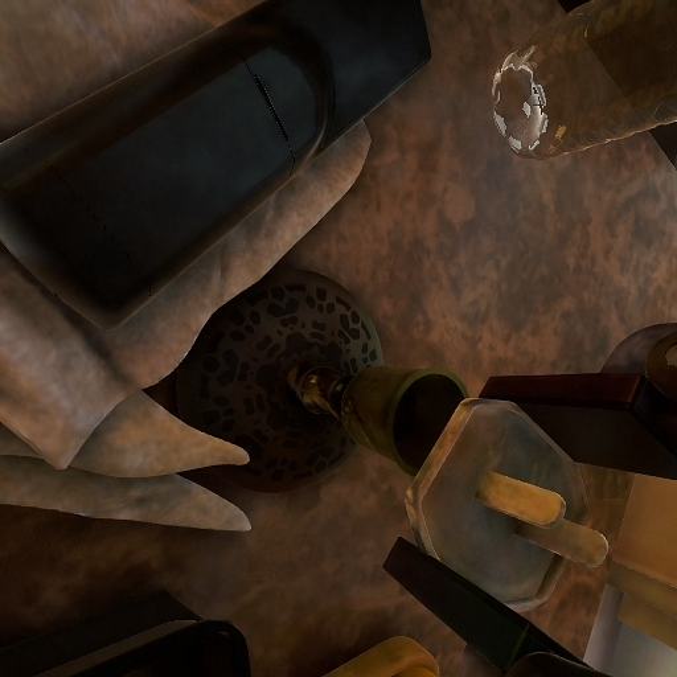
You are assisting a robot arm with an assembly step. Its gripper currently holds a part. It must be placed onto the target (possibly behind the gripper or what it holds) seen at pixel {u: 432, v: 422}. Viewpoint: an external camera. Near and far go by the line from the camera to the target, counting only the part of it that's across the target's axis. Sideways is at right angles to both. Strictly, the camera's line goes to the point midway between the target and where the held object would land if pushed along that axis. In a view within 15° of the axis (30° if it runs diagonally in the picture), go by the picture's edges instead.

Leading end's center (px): (497, 501)
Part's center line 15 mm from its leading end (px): (562, 526)
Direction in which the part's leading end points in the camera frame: [-0.42, 0.04, 0.91]
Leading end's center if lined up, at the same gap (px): (530, 451)
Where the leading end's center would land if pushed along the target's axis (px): (402, 460)

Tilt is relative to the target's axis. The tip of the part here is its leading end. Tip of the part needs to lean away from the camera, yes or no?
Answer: No

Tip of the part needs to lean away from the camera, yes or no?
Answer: No

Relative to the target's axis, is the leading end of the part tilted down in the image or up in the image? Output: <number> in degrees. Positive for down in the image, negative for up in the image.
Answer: +2.2

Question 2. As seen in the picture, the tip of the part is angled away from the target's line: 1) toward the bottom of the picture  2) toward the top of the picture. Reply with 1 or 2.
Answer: 1

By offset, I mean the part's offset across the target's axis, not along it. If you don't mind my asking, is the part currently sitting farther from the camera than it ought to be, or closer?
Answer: closer

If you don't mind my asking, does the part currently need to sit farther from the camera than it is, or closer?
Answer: farther
